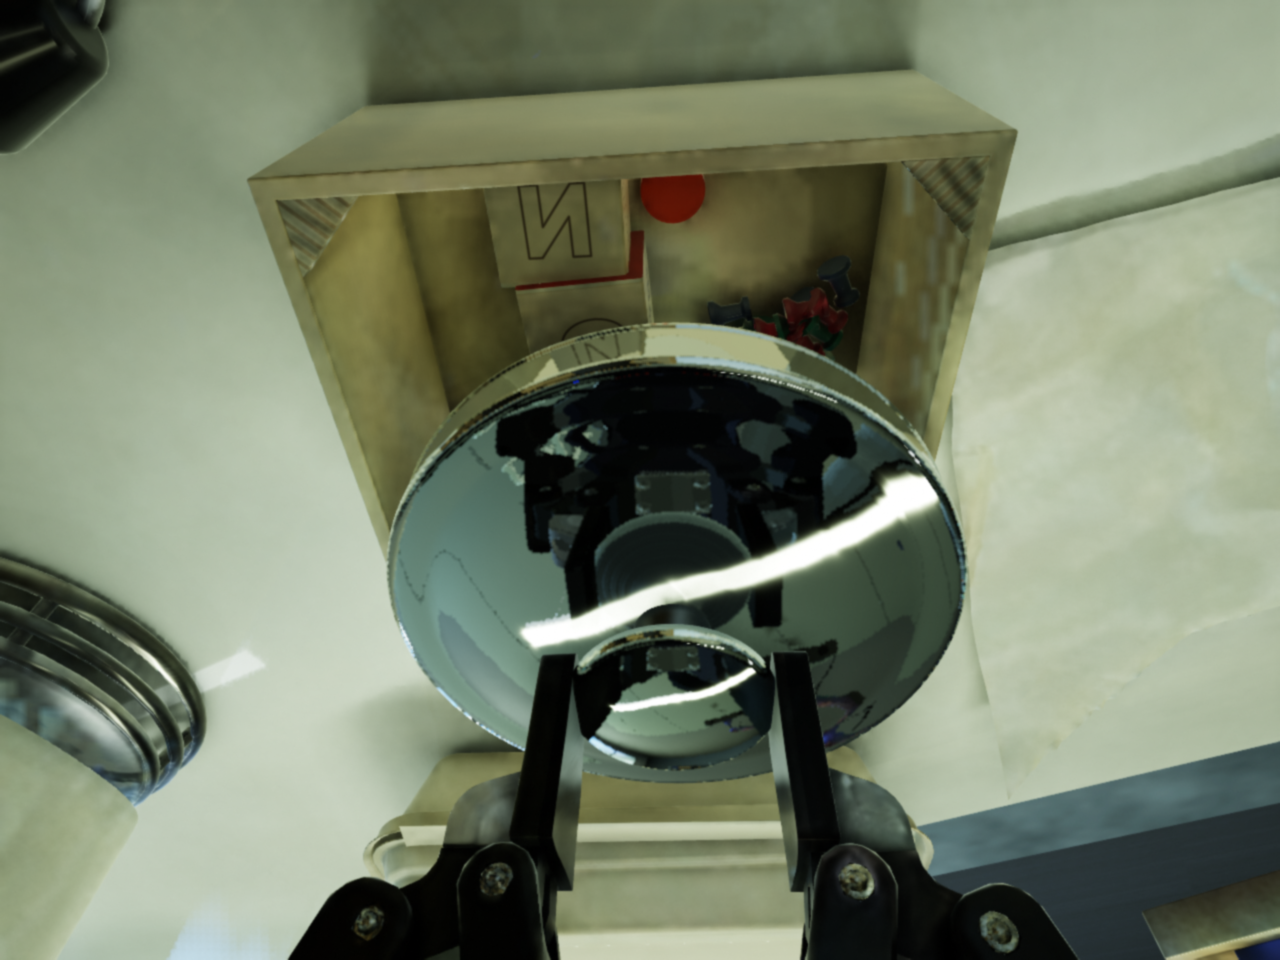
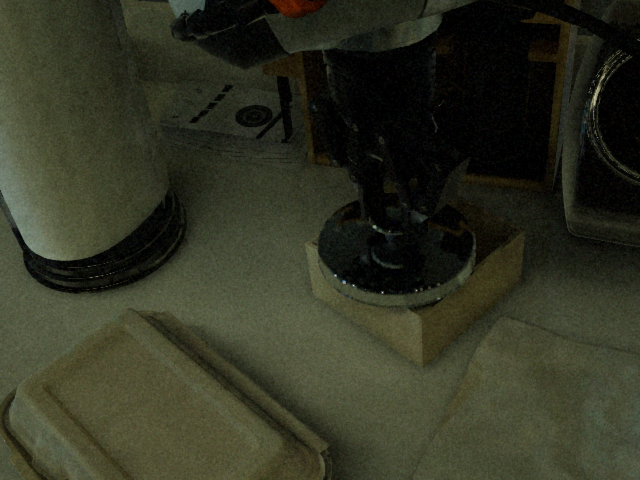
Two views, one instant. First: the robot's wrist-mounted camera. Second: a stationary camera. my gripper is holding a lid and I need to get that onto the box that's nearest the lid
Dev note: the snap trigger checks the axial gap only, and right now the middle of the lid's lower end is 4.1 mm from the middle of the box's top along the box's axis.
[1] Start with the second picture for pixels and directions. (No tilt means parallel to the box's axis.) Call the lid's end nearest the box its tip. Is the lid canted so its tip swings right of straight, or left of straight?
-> Left
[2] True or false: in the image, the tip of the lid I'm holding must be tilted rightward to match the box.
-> True
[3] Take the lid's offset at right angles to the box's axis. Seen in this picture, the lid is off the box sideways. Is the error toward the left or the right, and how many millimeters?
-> Toward the left, 15.5 mm
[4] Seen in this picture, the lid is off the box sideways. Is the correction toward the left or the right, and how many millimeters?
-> Toward the right, 15.5 mm
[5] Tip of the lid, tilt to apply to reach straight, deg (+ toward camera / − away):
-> -3°
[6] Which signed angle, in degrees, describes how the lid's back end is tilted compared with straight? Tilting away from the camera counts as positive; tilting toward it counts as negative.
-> +3°
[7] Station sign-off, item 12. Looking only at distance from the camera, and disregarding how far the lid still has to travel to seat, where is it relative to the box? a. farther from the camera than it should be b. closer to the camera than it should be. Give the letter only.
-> b
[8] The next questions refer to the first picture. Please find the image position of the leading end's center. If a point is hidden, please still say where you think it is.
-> (672, 572)
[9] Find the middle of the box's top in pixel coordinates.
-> (641, 467)
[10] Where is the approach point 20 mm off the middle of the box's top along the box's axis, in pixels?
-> (639, 527)
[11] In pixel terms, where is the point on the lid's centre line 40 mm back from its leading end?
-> (672, 709)
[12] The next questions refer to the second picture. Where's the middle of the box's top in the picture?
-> (414, 236)
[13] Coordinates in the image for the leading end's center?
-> (396, 253)
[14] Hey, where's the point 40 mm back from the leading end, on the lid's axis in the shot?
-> (395, 215)
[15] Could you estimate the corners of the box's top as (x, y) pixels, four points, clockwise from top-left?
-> (304, 242), (406, 168), (525, 229), (422, 318)
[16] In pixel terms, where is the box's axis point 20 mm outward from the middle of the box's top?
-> (413, 218)
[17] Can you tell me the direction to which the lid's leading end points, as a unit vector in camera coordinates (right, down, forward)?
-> [0.07, 0.77, 0.63]
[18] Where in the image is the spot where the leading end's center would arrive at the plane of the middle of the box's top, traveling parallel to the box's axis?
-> (396, 257)
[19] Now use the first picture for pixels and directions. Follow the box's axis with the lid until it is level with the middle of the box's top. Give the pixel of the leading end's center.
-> (671, 561)
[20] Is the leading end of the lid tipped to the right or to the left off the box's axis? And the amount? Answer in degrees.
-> right, 1°
